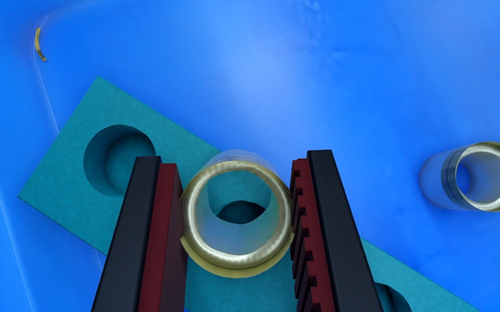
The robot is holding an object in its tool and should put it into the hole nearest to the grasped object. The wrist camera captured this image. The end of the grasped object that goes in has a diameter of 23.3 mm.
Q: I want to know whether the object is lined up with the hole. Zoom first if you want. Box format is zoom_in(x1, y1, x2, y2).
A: zoom_in(110, 2, 420, 312)
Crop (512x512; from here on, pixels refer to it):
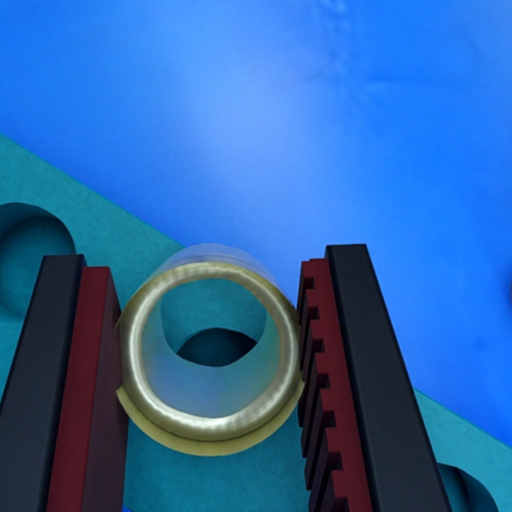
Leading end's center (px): [213, 313]
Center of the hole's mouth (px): [218, 391]
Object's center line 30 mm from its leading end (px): [209, 360]
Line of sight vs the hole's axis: 7.0°
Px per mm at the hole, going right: 5.3
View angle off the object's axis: 10.4°

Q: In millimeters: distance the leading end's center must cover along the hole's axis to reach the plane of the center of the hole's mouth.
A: Hard to tell from nearly end-on: roughly 14 to 27 mm. A side view would settle it.
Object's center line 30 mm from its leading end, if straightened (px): [195, 310]
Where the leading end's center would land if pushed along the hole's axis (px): [219, 314]
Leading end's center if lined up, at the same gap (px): [211, 403]

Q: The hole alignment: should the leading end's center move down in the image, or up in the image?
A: Down

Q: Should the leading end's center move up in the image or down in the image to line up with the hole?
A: Down

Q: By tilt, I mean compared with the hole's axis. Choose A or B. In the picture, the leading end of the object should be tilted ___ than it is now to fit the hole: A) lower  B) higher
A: A

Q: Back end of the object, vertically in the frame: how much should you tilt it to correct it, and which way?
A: 11.1°, up

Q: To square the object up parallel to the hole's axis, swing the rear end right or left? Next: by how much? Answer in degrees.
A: Left, 3.0°

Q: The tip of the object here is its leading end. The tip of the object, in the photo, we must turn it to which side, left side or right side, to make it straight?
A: right
